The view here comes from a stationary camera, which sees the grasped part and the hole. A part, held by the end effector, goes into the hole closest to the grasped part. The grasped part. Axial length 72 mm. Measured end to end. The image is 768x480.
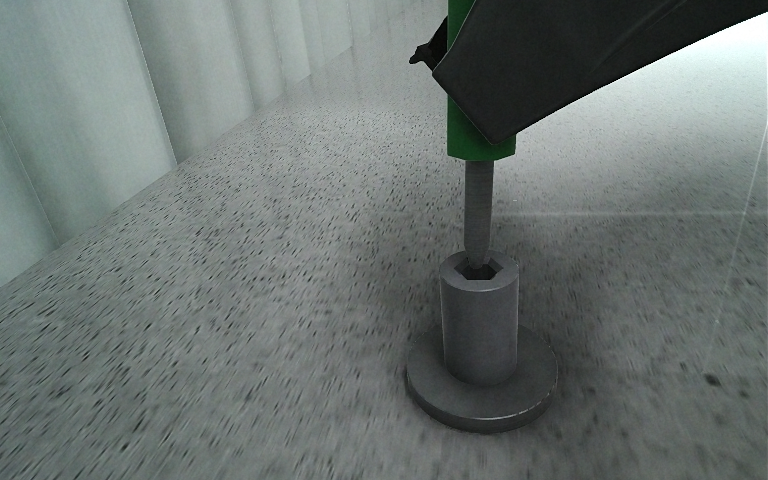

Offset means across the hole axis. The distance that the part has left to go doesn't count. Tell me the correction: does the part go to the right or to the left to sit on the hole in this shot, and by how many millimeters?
To the right, 0.6 millimeters

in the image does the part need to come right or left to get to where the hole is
right

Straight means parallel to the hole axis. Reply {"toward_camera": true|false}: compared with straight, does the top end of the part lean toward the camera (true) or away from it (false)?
{"toward_camera": false}

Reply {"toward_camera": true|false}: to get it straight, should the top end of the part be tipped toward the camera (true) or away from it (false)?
{"toward_camera": true}

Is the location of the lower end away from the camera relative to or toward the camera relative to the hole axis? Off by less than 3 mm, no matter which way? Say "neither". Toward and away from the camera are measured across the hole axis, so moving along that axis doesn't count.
Toward

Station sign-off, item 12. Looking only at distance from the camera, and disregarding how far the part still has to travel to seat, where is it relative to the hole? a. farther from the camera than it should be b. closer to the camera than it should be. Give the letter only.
b

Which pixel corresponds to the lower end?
[475, 266]

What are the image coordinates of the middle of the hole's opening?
[478, 268]

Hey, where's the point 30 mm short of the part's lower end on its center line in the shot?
[479, 159]

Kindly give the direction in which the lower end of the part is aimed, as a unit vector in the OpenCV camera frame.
[0.05, 0.90, 0.42]

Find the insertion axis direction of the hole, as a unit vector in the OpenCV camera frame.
[0.10, 0.87, 0.48]

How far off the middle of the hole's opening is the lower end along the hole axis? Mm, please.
2.7 mm

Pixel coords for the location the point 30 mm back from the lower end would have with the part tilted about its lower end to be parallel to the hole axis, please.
[473, 162]

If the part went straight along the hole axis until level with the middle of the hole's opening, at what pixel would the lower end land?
[476, 275]
